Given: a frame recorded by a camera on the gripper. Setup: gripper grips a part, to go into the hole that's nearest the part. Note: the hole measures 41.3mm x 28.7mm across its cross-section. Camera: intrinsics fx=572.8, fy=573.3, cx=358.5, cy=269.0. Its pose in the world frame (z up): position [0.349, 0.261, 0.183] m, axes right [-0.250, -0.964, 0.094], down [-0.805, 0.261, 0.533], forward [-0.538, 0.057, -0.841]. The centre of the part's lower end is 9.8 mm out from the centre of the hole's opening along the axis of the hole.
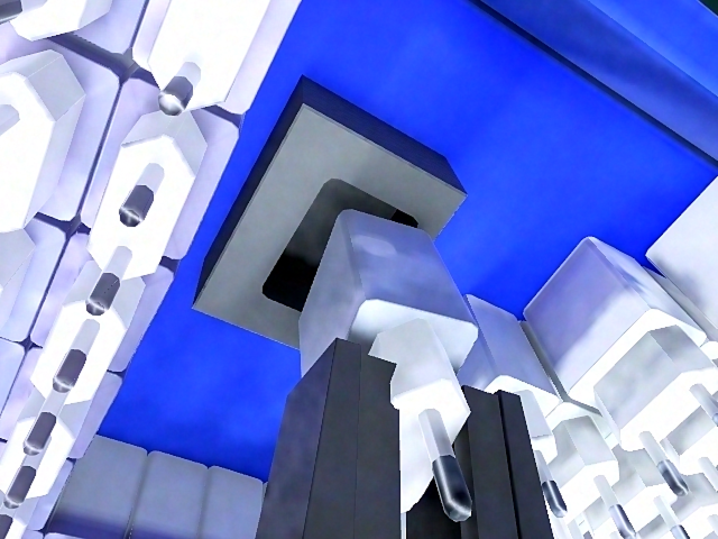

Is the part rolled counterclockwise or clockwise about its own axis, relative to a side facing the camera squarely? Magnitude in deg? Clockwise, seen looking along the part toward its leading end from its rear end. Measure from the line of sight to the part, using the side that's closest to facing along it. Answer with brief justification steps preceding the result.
Across its leading end, its midline runs from (316, 269) to (404, 292)
Square to the camera, that would run from (316, 292) to (407, 269)
So it's rolled about 33° clockwise
Final answer: Clockwise, 33 degrees
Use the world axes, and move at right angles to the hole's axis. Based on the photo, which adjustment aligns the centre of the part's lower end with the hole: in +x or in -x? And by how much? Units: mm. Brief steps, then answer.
Move right ≈ -5.4 mm, along [-0.14, -0.99, 0.00]
Move away from the camera ≈ -1.9 mm, along [-0.99, 0.14, 0.00]
x: -5.4 × -0.14 + -1.9 × -0.99 = 2.6 mm
Final answer: +x, 2.6 mm
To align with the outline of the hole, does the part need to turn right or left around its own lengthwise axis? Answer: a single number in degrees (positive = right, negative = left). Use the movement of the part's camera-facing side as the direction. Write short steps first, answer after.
Across its leading end, its midline runs from (316, 269) to (404, 292)
Matched to the hole, that would run from (320, 262) to (401, 299)
So it's rolled about 11° left
Final answer: 11
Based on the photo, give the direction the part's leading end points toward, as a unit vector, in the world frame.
[-0.05, 0.04, -1.00]
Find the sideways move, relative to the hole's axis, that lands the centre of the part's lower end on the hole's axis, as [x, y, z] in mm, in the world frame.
[2.7, 5.1, 0.0]
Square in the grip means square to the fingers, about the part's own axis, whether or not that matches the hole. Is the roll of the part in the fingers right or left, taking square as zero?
Left
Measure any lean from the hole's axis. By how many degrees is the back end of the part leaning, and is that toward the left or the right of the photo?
2°, toward the right.
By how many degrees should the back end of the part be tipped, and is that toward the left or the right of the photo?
2°, toward the left.
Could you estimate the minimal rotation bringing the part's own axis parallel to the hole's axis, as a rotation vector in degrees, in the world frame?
[-2, -3, 0]
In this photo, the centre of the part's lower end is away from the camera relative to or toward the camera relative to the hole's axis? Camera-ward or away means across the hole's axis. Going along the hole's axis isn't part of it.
Away
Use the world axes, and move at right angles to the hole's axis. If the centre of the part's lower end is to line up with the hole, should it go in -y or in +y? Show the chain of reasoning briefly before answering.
Move right ≈ -5.4 mm, along [-0.14, -0.99, 0.00]
Move away from the camera ≈ -1.9 mm, along [-0.99, 0.14, 0.00]
y: -5.4 × -0.99 + -1.9 × 0.14 = 5.1 mm
Final answer: +y
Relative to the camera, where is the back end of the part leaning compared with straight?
Toward the camera
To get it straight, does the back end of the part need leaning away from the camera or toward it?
Away from the camera
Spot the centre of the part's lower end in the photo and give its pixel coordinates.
(361, 281)
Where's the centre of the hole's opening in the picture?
(338, 258)
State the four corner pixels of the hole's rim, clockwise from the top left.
(330, 173), (422, 221), (345, 330), (257, 294)
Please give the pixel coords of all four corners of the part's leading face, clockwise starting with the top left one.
(341, 204), (432, 231), (379, 347), (295, 327)
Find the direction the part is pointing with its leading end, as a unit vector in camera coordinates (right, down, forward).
[-0.12, -0.48, 0.87]
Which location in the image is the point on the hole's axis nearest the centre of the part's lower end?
(340, 278)
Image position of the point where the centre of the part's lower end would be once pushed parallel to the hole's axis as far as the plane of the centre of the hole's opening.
(358, 261)
